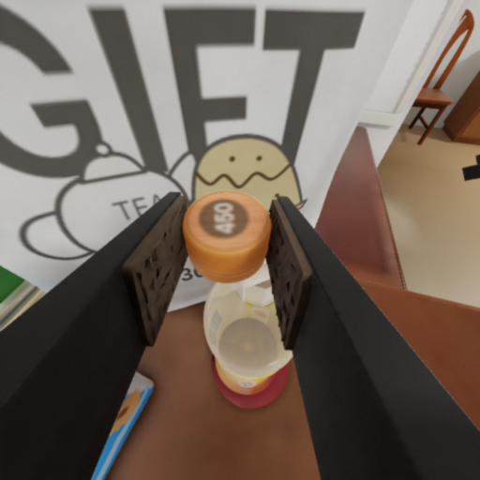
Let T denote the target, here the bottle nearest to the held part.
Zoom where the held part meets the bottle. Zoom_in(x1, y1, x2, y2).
zoom_in(50, 140, 280, 370)
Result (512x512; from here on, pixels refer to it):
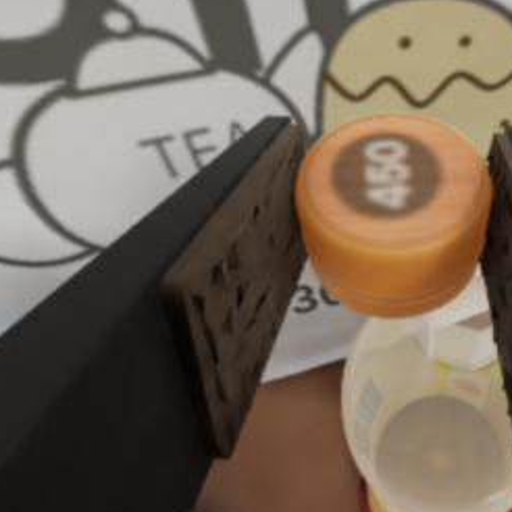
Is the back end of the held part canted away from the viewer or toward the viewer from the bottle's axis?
toward
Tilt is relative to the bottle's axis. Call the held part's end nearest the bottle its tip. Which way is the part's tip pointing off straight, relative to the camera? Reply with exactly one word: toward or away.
away
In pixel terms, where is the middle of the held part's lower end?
(395, 240)
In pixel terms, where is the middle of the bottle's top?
(469, 278)
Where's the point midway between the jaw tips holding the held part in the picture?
(396, 191)
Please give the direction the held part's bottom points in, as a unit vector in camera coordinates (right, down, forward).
[-0.04, 0.59, 0.80]
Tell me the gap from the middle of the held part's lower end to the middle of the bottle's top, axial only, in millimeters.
11.3 mm
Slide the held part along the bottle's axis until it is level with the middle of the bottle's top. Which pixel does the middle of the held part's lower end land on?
(397, 275)
